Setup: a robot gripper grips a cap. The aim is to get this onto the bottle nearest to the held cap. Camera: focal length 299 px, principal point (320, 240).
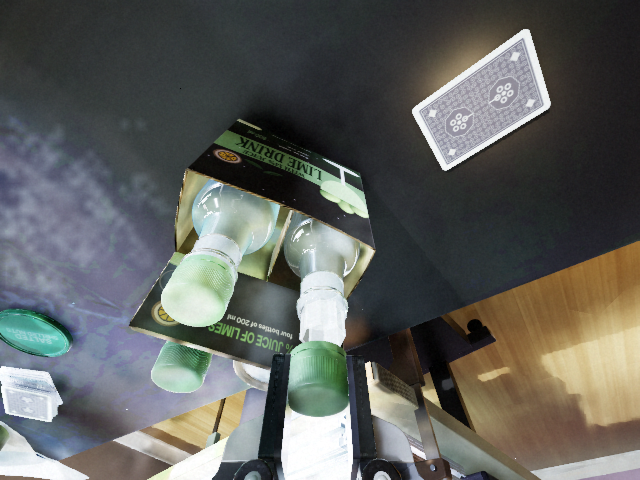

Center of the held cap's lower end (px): (318, 358)
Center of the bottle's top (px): (322, 337)
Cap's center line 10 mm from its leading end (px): (318, 380)
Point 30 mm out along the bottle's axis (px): (322, 405)
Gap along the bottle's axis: 8.4 mm
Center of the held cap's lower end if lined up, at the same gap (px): (322, 354)
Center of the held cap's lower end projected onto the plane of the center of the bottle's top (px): (318, 342)
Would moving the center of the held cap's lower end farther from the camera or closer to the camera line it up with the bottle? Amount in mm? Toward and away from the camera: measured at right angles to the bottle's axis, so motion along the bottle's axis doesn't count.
3.2 mm closer
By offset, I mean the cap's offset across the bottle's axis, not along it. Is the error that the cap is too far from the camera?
Yes
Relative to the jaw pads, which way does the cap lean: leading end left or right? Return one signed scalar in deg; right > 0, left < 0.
0
